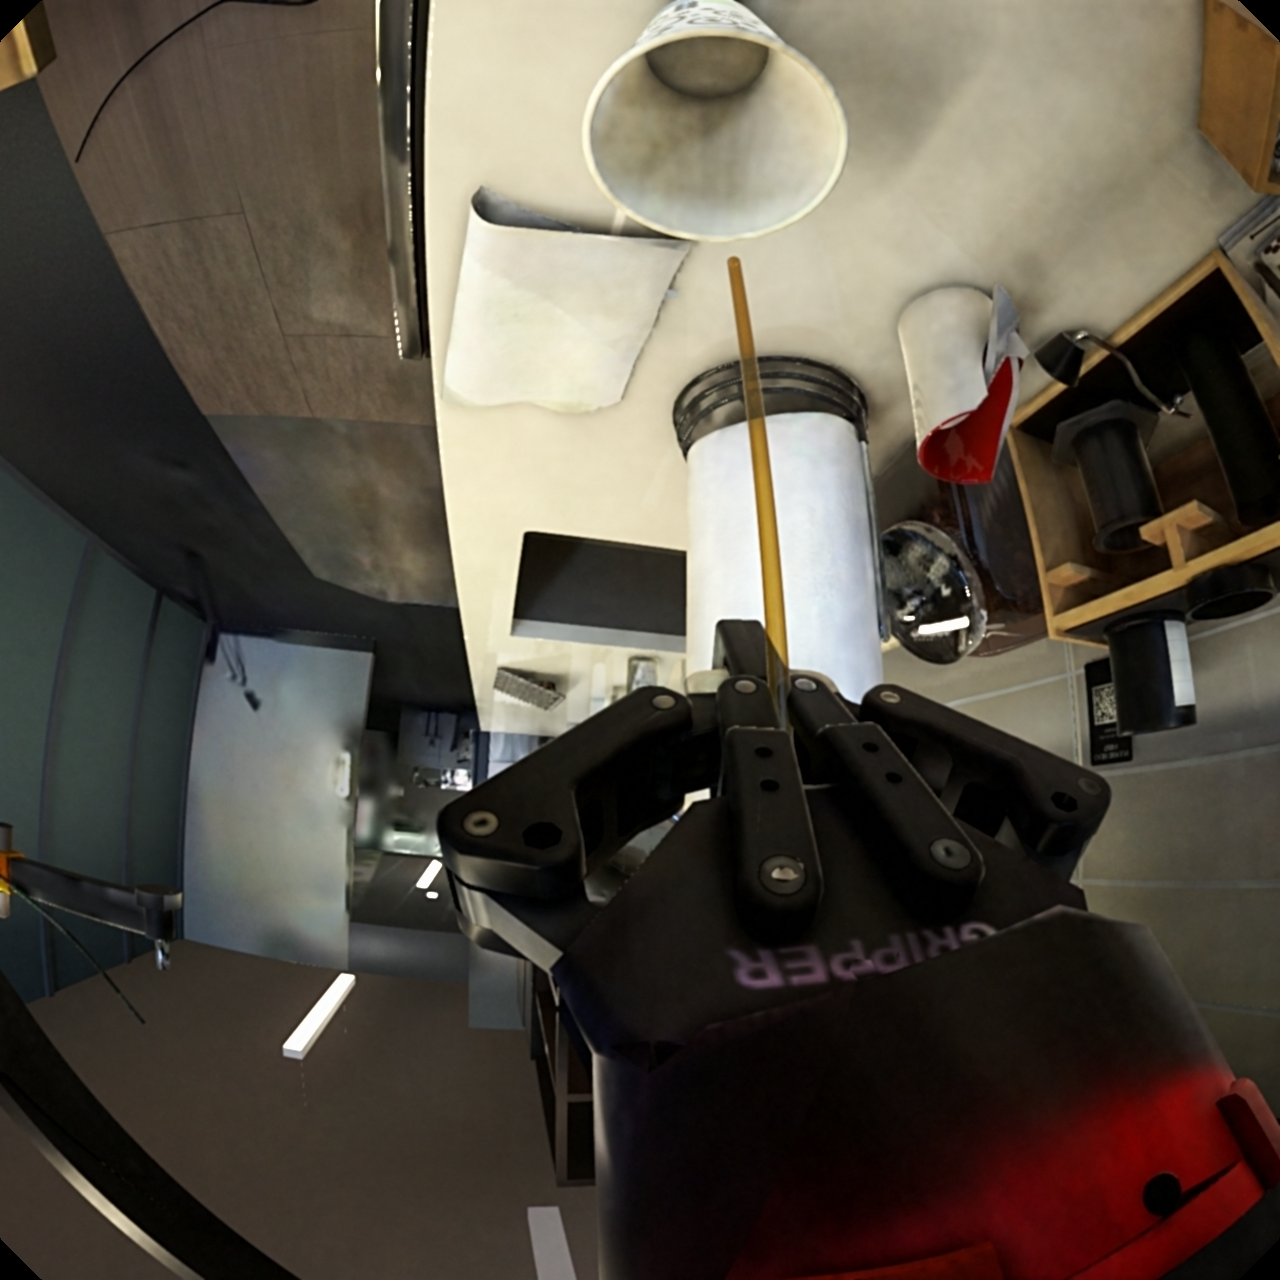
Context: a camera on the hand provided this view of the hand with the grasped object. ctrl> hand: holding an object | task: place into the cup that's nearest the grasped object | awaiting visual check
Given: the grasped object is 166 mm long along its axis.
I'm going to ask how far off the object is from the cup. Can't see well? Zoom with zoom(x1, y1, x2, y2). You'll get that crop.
zoom(510, 0, 1040, 530)
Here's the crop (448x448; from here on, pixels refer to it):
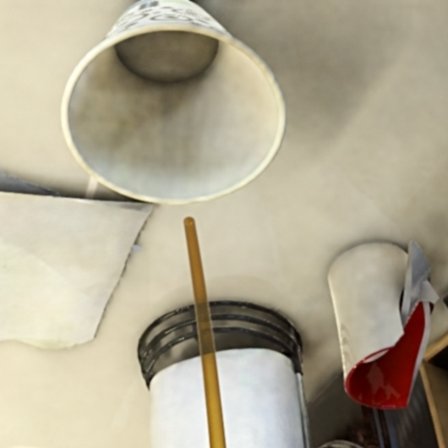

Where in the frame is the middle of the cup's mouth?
(175, 122)

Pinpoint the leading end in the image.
(188, 220)

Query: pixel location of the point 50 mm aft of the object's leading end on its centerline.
(201, 300)

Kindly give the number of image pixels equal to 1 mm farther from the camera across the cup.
2.0

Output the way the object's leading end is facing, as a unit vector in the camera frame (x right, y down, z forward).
[0.01, -0.94, 0.34]

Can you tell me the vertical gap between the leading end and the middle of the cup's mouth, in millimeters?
24.3 mm

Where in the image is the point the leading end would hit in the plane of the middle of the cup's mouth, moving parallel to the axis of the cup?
(185, 187)

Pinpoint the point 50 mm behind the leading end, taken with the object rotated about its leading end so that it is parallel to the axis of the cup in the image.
(196, 308)

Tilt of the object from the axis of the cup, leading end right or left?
Left

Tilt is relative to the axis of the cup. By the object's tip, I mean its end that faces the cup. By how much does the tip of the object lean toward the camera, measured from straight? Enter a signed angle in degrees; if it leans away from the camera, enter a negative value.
-4°

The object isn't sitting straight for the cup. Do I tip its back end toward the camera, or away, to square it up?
Away

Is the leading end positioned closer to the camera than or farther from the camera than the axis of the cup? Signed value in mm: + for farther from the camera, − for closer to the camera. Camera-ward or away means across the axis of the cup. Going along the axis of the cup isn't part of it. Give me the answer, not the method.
34.5

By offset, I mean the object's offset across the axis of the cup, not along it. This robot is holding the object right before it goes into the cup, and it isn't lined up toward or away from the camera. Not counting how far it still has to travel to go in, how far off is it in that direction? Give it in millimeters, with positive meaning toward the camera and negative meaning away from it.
-34.5 mm
